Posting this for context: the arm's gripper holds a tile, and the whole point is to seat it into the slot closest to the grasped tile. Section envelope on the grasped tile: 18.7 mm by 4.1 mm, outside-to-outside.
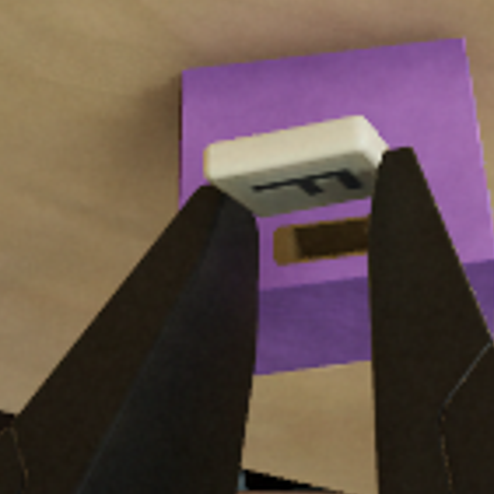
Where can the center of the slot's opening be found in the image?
(356,236)
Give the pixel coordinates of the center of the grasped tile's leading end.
(330,190)
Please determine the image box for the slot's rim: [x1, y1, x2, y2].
[288, 211, 425, 261]
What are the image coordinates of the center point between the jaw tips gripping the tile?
(322,179)
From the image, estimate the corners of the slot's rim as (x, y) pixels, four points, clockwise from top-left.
(288,228), (422,211), (425,243), (289,261)
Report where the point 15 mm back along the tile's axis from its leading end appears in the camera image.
(292,155)
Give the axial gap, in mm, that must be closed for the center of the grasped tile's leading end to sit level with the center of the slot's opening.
26.9 mm
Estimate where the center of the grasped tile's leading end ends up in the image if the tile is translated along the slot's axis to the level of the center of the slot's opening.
(348,274)
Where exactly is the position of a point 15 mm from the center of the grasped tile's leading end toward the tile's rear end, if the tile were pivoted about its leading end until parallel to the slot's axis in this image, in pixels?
(317,131)
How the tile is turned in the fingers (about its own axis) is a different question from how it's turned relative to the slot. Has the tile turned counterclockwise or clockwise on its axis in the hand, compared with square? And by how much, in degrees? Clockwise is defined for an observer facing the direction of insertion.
counterclockwise, 1 degree
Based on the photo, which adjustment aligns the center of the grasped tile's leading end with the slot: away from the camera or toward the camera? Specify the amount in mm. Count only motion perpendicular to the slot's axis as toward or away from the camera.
away, 5.2 mm
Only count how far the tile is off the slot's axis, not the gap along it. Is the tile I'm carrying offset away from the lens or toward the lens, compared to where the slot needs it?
It's offset toward the lens.
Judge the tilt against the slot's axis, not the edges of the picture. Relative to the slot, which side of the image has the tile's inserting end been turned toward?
Right
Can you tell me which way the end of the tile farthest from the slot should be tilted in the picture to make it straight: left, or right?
Right
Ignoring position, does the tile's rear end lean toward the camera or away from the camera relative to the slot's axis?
toward
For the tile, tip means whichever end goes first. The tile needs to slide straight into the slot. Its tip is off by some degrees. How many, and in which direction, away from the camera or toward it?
7 degrees, away from the camera.
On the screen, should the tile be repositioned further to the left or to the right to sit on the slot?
It should be repositioned further to the right.
